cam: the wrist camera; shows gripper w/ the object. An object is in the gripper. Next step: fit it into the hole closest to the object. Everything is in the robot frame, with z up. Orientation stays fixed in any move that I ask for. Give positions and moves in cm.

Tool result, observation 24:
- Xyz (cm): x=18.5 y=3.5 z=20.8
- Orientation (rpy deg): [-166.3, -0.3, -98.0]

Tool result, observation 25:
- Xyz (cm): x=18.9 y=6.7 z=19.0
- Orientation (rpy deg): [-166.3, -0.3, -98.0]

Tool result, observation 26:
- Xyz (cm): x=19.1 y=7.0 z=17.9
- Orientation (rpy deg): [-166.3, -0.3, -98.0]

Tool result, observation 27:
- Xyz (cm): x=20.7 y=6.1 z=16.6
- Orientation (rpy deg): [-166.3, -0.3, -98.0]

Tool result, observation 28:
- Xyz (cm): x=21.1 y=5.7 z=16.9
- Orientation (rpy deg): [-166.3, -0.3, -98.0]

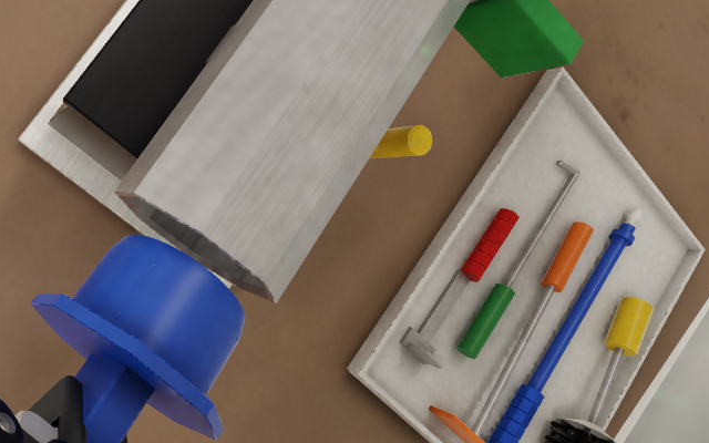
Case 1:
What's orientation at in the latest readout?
[-166.3, -0.3, -98.0]
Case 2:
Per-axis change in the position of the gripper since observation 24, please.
x=2.6 y=2.2 z=-3.9
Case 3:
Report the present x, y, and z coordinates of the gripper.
x=21.1 y=5.7 z=16.9
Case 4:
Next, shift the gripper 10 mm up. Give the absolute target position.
x=21.1 y=5.7 z=17.9
